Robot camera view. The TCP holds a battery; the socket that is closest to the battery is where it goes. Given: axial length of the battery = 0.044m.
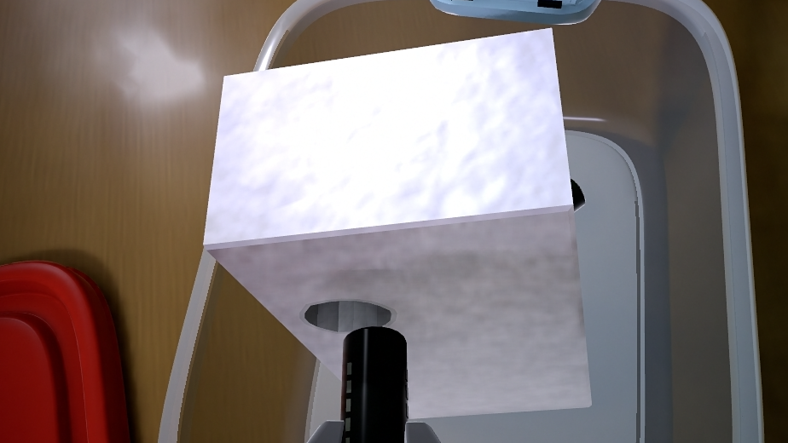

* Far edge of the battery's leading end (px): [374, 348]
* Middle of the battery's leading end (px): [374, 333]
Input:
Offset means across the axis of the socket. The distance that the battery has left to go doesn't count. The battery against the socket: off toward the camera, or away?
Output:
toward the camera
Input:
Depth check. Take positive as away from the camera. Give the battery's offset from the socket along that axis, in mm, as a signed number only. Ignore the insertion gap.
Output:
-7.8
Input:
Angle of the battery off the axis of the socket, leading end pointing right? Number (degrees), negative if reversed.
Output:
0
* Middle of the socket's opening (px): [347, 316]
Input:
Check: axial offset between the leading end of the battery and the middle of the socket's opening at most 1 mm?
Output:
No
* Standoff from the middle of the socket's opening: 5.8 mm
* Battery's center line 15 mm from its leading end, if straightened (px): [373, 427]
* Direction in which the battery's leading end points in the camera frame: [-0.02, -0.77, 0.63]
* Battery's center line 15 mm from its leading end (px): [374, 421]
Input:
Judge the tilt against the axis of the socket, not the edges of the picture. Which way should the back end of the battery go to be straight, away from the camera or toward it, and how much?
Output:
Away from the camera, 10 degrees.
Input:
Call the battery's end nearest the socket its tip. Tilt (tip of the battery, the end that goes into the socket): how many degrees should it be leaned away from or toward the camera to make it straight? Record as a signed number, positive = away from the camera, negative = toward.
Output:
-10°
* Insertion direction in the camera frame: [-0.01, -0.88, 0.48]
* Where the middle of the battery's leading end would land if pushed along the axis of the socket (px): [375, 300]
